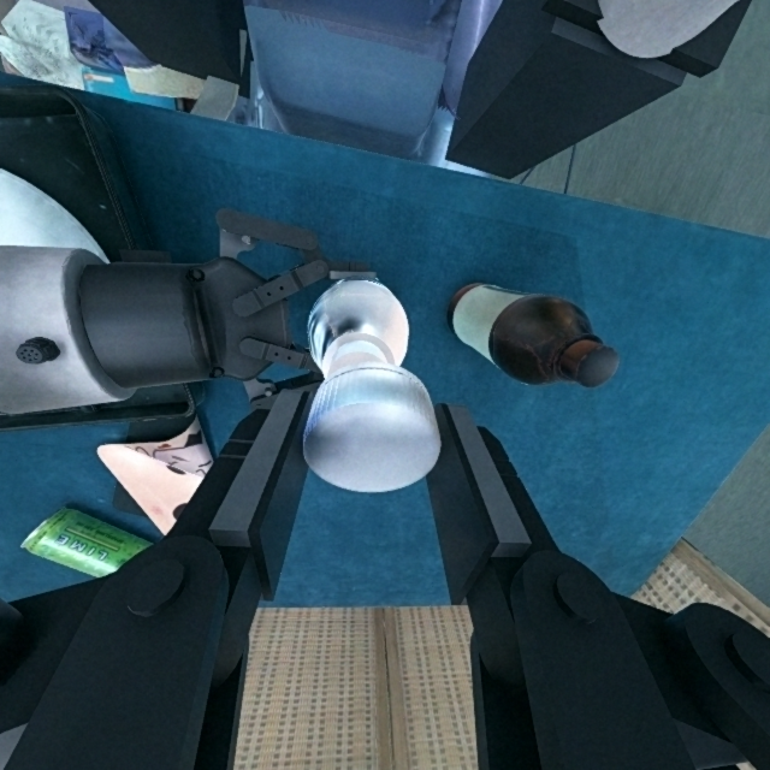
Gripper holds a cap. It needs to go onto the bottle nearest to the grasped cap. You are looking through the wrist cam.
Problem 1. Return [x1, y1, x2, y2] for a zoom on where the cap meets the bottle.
[250, 230, 500, 480]
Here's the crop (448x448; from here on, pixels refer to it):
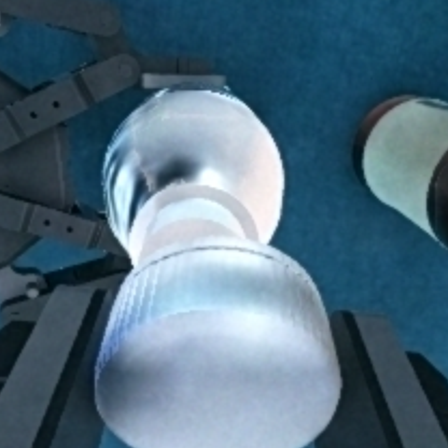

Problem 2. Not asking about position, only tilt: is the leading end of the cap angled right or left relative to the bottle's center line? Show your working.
Leading end at [219, 319]
10 mm back along its center line: [218, 367]
If it were straight, that would be at [222, 352]
The difference has a component of 4.9 px left
At about 7.1 px/mm, that's 4.9 / 7.1 = 0.7 mm
Its back end leans asin(0.7 / 10) = 4° that way, so its leading end points right
So: Right

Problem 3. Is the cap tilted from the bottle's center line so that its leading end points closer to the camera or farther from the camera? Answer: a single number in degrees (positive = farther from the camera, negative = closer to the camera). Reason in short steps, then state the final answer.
If it were straight, the cap would be seen about 28° from end-on
It's seen about 44° from end-on
Its back end leans 44 - 28 = 16° farther from the camera, so its leading end points closer to the camera
So: -16

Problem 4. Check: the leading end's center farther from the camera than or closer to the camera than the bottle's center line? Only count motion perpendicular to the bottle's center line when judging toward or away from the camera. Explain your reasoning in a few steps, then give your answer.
Leading end at [219, 319], bottle at [195, 273]
Gap along the axis ≈ 31.1 mm
Pushed straight on, it lands at [212, 250]
Its miss has a component of 22.6 px closer to the camera
Scale that way ≈ 4.31 px/mm
Offset = 22.6 / 4.31 = 5.2 mm
So: Closer

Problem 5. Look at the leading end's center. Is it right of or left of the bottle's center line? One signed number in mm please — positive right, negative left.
4.1

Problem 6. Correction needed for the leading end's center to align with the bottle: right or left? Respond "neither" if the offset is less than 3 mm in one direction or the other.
Left
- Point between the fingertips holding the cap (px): [218, 377]
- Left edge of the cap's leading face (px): [116, 319]
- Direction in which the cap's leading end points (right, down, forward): [-0.02, -0.63, 0.78]
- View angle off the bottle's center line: 23°
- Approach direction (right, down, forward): [-0.09, -0.40, 0.91]
